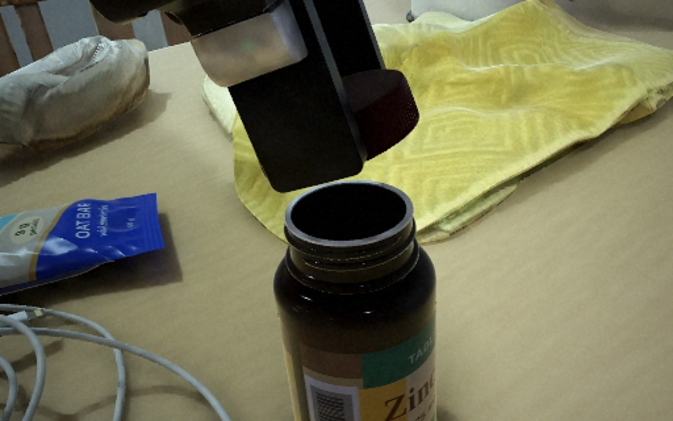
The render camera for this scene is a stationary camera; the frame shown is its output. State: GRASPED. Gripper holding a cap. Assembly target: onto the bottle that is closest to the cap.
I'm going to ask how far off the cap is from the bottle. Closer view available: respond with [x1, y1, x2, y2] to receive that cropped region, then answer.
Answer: [210, 30, 490, 310]
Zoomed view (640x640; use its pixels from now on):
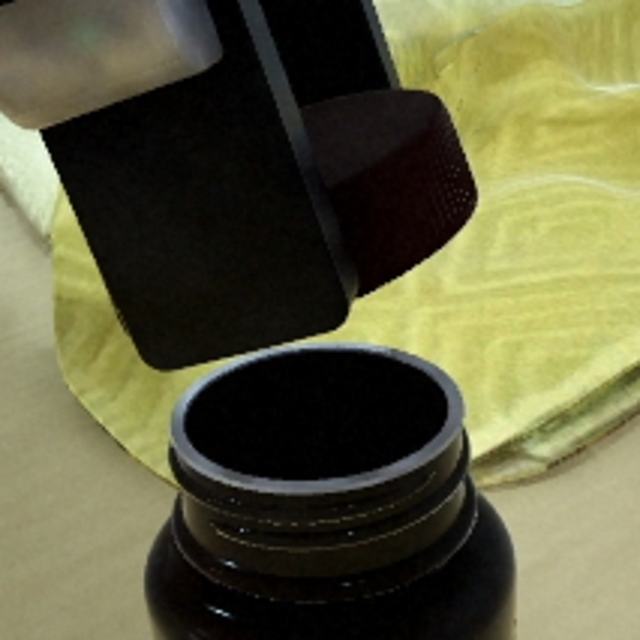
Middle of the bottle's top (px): (315, 408)
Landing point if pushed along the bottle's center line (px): (311, 424)

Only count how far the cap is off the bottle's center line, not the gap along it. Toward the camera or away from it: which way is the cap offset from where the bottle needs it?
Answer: Toward

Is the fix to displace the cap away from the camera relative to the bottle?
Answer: Yes
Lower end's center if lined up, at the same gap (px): (302, 240)
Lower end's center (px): (297, 254)

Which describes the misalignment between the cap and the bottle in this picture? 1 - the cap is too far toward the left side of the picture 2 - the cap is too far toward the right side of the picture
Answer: 1

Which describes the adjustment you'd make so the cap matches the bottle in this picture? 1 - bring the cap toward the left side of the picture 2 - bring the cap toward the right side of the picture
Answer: 2
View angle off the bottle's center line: 60 deg
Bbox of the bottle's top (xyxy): [167, 341, 464, 489]

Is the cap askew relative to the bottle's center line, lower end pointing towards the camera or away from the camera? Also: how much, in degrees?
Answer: 5 deg towards

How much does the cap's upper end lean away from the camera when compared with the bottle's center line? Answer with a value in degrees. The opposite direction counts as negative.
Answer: 5

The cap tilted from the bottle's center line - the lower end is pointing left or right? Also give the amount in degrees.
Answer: 16 deg right

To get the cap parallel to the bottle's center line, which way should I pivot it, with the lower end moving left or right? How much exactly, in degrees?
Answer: 16 deg left
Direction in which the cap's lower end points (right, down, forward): [0.35, 0.85, 0.40]
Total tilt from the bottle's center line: 16 deg
